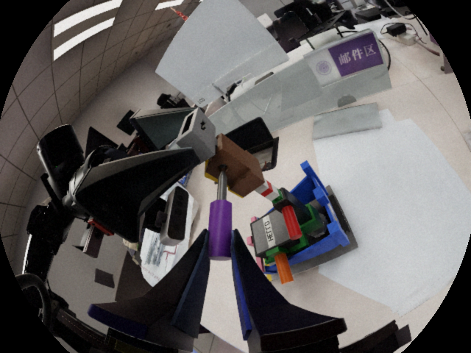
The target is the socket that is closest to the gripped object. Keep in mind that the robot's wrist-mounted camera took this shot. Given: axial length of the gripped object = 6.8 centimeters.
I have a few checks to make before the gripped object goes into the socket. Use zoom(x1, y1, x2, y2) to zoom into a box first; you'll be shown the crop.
zoom(180, 120, 280, 220)
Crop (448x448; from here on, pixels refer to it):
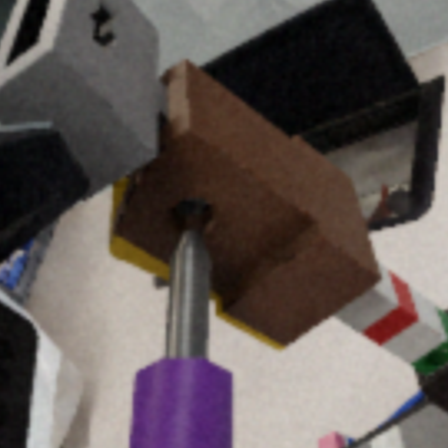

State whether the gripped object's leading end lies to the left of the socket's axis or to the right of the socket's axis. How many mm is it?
0 mm

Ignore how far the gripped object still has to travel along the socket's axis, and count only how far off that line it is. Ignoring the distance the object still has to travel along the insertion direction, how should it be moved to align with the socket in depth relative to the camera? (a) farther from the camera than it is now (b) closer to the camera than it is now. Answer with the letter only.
b

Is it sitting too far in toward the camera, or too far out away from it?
Too far out away from it

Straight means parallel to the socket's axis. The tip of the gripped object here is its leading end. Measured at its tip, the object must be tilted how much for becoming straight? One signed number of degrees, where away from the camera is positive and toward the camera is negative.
+7°

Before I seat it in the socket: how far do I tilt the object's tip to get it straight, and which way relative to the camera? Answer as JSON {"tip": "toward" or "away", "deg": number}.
{"tip": "away", "deg": 7}

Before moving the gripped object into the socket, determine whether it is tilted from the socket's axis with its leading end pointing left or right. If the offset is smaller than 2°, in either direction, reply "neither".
right

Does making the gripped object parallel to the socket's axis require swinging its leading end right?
no

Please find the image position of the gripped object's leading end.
(191, 235)

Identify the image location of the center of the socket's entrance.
(192, 216)

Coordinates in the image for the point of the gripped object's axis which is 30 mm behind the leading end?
(185, 381)

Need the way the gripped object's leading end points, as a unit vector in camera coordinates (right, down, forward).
[-0.01, -0.78, 0.63]

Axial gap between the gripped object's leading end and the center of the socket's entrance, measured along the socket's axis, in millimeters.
1 mm

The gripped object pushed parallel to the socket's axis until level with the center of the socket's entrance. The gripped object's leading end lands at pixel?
(191, 231)
